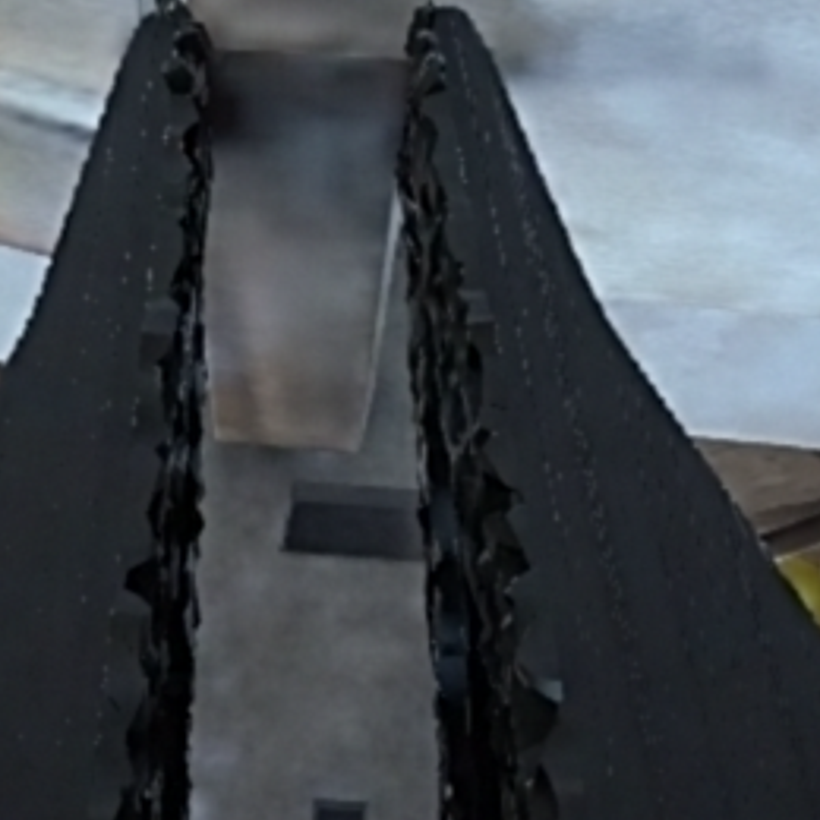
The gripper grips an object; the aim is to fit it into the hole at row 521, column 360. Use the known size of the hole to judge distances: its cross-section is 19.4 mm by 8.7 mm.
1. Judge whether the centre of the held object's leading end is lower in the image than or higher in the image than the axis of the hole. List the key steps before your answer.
Leading end at (294, 416), hole at (360, 521)
Gap along the axis ≈ 4.7 mm
Pushed straight in, it lands at (293, 428)
Its miss has a component of 91.8 px toward the top of the picture
Scale that way ≈ 8.15 px/mm
Offset = 91.8 / 8.15 = 11.3 mm
Answer: higher
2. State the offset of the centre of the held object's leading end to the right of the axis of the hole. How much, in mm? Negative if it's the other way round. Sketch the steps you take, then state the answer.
Leading end at (294, 416), hole at (360, 521)
Gap along the axis ≈ 4.7 mm
Pushed straight in, it lands at (293, 428)
Its miss has a component of 68.8 px to the left
Scale that way ≈ 8.02 px/mm
Offset = 68.8 / 8.02 = 8.6 mm
Answer: -8.6
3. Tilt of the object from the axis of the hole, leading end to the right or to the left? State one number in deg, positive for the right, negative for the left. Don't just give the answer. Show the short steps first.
Leading end at (294, 416)
50 mm back along its center line: (296, 274)
If it were straight, that would be at (301, 269)
The difference has a component of 5.1 px to the left
At about 10.03 px/mm, that's 5.1 / 10.03 = 0.5 mm
Its back end leans asin(0.5 / 50) = 1° that way, so its leading end points to the right
Answer: 1
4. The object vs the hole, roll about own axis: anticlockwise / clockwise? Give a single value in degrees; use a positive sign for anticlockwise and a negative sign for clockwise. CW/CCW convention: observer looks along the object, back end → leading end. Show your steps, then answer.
Across its leading end, its midline runs from (219, 408) to (369, 425)
Matched to the hole, that would run from (219, 411) to (369, 422)
So it's rolled about 3° clockwise
Answer: -3
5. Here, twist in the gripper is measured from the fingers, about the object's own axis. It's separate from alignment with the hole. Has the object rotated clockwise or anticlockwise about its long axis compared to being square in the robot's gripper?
clockwise
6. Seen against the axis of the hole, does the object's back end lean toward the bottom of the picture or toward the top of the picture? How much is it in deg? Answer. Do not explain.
down, 1°
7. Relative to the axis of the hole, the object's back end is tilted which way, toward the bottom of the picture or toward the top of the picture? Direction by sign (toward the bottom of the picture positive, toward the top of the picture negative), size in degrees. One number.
1
